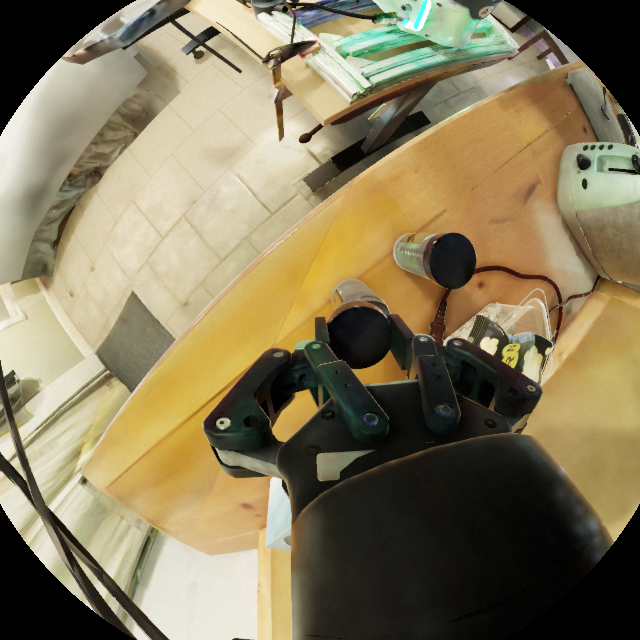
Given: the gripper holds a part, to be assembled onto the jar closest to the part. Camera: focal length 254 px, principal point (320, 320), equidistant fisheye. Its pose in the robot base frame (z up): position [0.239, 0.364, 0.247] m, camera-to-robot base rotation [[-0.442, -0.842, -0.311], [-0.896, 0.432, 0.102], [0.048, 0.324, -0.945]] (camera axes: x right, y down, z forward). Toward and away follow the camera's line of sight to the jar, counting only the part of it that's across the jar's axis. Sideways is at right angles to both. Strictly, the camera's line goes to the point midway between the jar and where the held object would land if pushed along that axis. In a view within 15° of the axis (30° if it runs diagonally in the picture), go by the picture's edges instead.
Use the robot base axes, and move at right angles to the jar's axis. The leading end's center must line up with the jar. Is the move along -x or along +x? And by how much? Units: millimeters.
-x, 6 mm
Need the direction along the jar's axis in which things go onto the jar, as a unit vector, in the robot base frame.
[0.00, 0.00, -1.00]
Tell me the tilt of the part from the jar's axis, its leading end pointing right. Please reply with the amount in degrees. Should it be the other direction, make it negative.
3.7
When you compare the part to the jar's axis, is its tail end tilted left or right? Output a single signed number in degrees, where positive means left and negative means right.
3.7
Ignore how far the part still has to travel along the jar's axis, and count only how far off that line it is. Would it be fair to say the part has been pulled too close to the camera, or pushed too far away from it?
pulled
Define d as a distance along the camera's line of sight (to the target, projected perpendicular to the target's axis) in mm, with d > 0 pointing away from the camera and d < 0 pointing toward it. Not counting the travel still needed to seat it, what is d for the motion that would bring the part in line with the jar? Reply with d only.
7
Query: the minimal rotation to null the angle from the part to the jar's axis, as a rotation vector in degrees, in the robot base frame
[4, 0, 0]
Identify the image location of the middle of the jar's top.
(367, 322)
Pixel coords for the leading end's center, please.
(357, 332)
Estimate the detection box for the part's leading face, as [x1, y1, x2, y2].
[324, 300, 388, 360]
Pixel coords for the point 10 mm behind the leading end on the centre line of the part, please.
(359, 338)
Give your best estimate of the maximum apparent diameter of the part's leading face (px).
64 px
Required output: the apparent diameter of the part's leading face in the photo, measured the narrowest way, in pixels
59 px
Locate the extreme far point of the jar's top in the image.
(378, 340)
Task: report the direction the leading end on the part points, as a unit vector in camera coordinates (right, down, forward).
[0.01, -0.35, 0.94]
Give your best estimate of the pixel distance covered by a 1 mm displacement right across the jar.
1.3
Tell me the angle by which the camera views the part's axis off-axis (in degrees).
24.4 degrees
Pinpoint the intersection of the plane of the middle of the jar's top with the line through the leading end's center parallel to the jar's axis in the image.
(351, 321)
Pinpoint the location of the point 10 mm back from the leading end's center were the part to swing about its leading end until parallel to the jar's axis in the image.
(360, 337)
